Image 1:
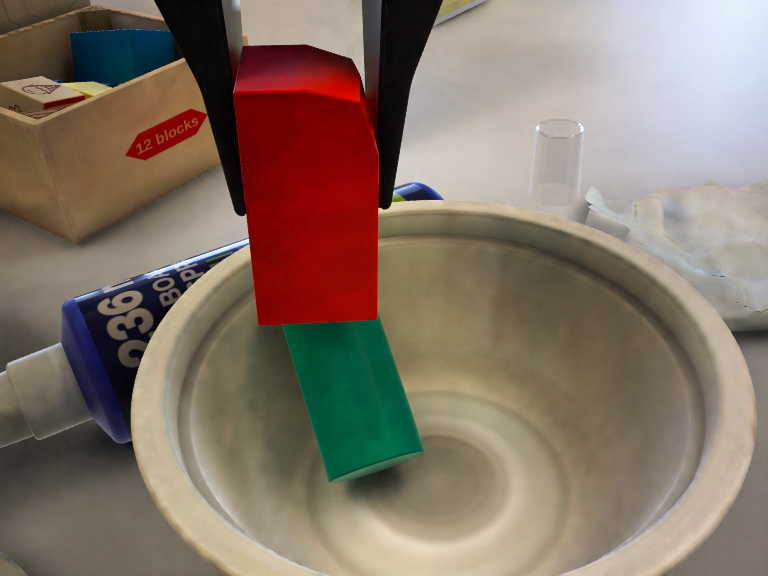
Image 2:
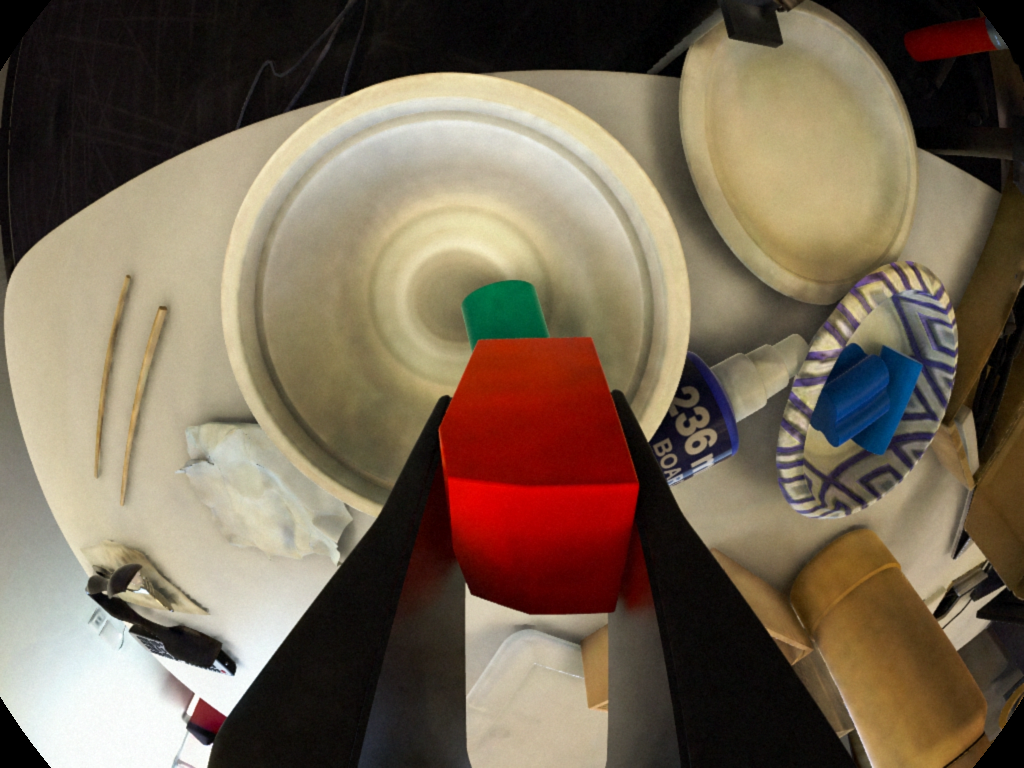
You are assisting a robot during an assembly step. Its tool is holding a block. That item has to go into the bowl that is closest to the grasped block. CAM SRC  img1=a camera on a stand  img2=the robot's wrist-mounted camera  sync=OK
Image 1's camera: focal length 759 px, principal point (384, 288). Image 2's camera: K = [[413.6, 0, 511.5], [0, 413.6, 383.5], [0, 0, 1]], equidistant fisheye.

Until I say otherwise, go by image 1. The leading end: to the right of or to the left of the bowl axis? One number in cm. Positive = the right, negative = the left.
-2.95
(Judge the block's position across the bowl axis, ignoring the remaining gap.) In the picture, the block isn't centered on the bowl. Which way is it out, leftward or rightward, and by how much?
Leftward, 29.5 mm
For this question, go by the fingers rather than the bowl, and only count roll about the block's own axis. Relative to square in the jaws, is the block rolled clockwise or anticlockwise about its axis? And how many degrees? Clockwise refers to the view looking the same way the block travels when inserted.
clockwise, 1°
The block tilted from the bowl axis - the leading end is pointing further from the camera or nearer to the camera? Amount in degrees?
nearer, 1°
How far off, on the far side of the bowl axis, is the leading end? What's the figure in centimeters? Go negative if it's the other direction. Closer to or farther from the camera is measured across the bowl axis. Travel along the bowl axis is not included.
0.92
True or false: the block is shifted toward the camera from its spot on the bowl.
False
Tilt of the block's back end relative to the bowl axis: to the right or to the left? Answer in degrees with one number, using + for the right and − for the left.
3
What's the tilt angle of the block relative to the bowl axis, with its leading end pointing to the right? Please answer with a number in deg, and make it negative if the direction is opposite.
-3
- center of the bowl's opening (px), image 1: (435, 349)
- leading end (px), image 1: (317, 289)
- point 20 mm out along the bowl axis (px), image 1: (434, 287)
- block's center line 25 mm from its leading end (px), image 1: (312, 204)
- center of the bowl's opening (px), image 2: (433, 340)
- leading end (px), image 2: (536, 389)
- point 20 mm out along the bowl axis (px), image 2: (419, 364)
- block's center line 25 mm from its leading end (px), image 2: (534, 440)
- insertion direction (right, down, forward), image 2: [0.01, -0.41, 0.91]
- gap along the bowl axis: 1.54 cm
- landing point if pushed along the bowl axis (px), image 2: (533, 368)
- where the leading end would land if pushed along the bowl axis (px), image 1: (323, 334)
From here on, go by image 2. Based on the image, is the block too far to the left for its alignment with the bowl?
No
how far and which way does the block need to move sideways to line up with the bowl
30.8 mm left
